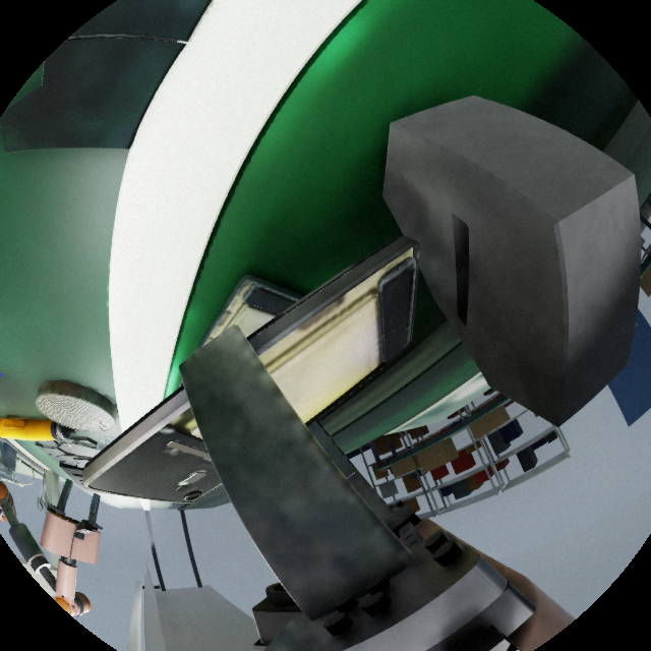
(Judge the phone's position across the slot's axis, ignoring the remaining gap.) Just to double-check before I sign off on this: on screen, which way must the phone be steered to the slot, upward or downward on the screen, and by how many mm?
Downward, 5.3 mm
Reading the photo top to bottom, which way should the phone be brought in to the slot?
Toward the bottom
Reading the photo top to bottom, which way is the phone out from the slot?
Toward the top
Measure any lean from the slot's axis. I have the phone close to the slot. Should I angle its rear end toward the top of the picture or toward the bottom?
Top
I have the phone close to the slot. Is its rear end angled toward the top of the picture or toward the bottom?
Bottom
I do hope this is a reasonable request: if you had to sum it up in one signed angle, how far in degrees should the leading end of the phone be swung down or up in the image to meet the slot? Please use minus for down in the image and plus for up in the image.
-9.1°
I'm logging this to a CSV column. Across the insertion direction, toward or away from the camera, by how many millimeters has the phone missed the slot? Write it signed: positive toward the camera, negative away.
-5.3
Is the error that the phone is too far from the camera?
Yes
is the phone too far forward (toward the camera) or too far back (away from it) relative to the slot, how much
too far back, 5.3 mm
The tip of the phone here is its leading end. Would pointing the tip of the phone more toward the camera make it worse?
No
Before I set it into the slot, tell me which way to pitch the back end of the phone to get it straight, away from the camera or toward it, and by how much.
Away from the camera by 22.0°
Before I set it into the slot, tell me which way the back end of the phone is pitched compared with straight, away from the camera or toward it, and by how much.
Toward the camera by 22.0°
